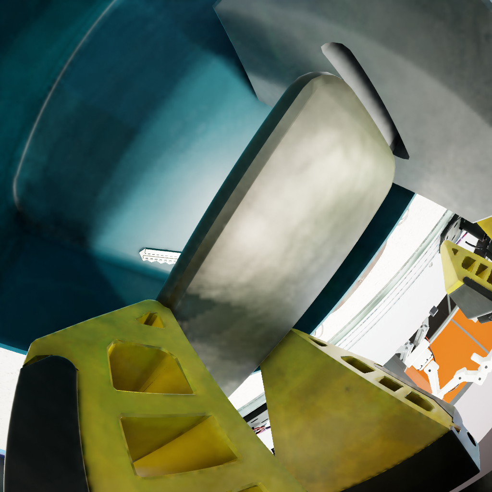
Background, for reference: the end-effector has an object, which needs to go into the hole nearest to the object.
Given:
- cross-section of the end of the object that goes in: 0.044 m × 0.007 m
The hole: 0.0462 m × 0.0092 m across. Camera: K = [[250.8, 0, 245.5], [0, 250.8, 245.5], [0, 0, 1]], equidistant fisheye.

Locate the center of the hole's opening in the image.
(374, 108)
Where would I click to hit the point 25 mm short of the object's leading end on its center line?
(317, 198)
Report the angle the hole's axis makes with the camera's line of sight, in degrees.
59
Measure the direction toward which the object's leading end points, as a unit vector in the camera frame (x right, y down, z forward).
[0.54, -0.82, -0.21]
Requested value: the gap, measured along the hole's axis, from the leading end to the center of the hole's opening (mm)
6.6
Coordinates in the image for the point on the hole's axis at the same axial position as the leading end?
(363, 125)
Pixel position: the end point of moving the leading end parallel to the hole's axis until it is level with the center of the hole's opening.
(379, 101)
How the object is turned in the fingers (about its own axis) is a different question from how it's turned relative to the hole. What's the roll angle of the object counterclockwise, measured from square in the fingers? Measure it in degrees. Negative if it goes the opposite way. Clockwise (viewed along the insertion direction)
0
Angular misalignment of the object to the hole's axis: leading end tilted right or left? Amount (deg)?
2° left
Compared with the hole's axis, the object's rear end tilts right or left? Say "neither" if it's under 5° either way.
neither
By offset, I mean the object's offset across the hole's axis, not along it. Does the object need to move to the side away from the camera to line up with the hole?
Yes
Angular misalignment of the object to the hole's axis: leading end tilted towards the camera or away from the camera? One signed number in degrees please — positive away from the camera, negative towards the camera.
0
